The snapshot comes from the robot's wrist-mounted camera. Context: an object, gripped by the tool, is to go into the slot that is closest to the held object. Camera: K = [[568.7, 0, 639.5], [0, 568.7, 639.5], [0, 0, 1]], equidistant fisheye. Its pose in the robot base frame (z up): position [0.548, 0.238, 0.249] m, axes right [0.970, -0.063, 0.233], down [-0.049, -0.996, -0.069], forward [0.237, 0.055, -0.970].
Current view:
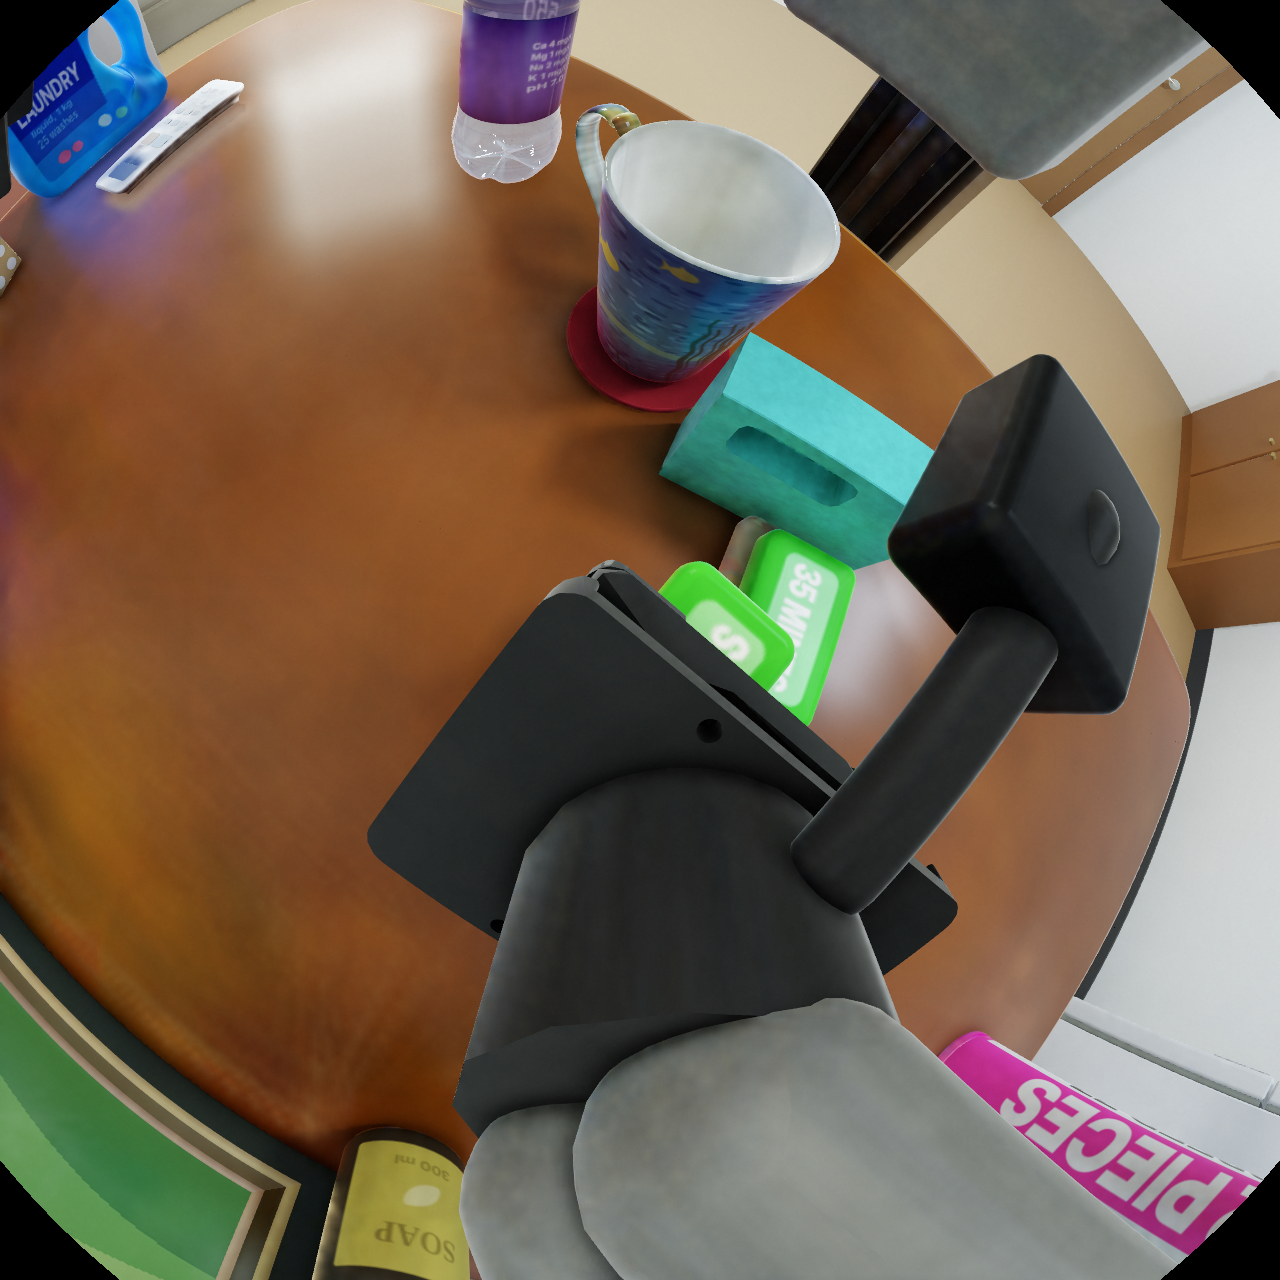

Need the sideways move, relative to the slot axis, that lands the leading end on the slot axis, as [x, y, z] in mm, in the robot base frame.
[2.3, -1.2, -10.7]

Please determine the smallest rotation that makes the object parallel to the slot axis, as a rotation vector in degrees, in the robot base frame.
[-11, 6, 15]

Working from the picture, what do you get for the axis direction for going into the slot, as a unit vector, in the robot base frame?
[0.45, 0.89, 0.00]

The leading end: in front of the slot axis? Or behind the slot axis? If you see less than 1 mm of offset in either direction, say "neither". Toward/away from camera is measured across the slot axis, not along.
In front

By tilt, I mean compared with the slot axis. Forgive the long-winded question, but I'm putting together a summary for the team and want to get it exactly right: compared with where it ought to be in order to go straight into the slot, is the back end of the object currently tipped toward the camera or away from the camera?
Away

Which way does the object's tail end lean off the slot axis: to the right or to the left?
Left

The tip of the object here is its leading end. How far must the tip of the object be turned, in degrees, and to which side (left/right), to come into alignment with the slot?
18 degrees, left

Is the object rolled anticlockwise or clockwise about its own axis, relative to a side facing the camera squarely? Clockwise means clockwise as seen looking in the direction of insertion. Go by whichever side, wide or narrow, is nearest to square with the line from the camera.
Clockwise

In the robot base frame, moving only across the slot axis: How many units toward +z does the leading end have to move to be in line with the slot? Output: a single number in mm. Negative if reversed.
-11

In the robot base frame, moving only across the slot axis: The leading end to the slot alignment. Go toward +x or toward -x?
+x
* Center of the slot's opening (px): (792, 468)
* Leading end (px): (747, 600)
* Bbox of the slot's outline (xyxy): [720, 421, 864, 509]
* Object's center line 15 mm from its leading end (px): (719, 634)
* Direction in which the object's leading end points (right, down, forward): [0.64, -0.77, -0.01]
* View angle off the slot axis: 59°
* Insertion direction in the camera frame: [0.38, -0.91, 0.16]
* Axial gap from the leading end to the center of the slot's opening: 61 mm
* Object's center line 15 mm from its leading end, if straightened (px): (732, 640)
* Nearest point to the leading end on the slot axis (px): (741, 607)
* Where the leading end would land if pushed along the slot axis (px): (799, 455)
